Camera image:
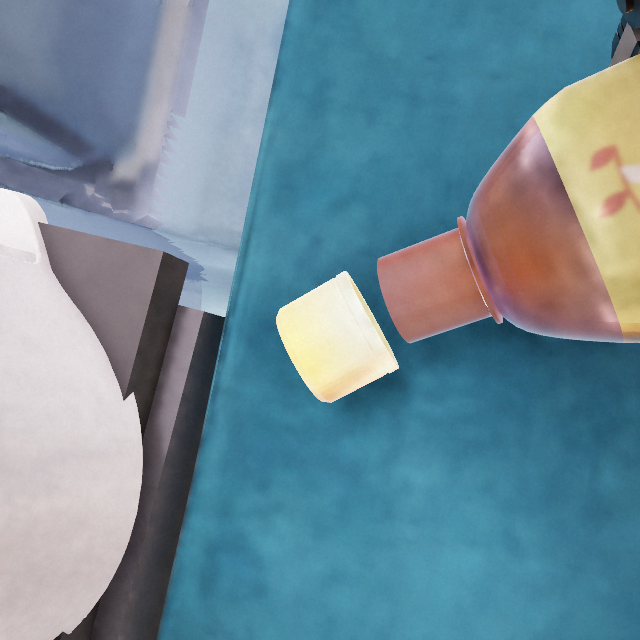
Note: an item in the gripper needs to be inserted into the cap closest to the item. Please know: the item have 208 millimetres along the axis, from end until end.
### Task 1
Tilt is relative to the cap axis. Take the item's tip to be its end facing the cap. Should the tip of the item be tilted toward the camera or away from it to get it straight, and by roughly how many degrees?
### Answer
Toward the camera, 12°
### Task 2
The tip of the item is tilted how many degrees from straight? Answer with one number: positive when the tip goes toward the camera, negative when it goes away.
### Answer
-12°
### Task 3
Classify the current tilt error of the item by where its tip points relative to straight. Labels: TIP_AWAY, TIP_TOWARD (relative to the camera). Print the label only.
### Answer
TIP_AWAY
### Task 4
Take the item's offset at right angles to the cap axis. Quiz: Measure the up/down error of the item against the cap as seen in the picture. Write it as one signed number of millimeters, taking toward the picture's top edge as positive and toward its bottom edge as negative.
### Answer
+1.5 mm
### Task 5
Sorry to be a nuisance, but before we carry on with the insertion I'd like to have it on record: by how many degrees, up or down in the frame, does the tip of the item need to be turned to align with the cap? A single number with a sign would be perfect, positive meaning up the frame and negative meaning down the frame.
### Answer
-8°
